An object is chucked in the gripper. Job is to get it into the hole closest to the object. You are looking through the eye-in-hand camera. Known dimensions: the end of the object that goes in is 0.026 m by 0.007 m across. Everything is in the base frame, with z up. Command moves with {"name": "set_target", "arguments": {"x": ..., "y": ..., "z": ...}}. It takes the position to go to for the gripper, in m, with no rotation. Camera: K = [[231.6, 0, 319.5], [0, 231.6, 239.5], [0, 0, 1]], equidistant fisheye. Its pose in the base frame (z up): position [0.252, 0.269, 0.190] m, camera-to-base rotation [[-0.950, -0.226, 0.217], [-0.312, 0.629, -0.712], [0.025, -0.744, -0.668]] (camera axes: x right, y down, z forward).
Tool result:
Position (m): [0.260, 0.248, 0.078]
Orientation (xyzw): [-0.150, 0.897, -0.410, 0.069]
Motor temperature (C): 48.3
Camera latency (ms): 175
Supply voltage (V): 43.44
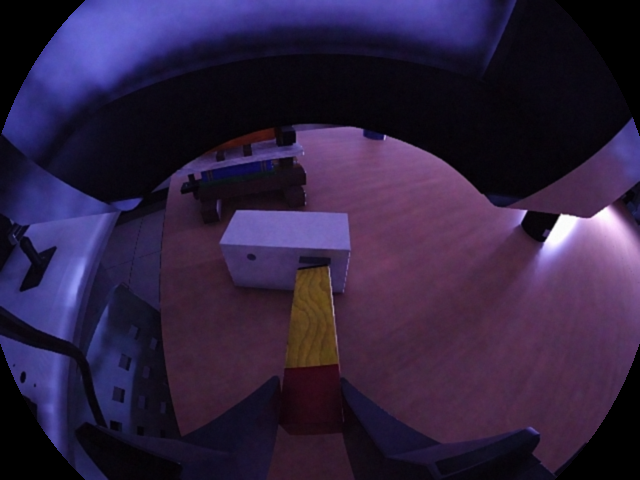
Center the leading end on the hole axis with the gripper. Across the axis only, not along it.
{"name": "set_target", "arguments": {"x": 0.259, "y": 0.248, "z": 0.078}}
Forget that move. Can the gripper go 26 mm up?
{"name": "set_target", "arguments": {"x": 0.260, "y": 0.248, "z": 0.104}}
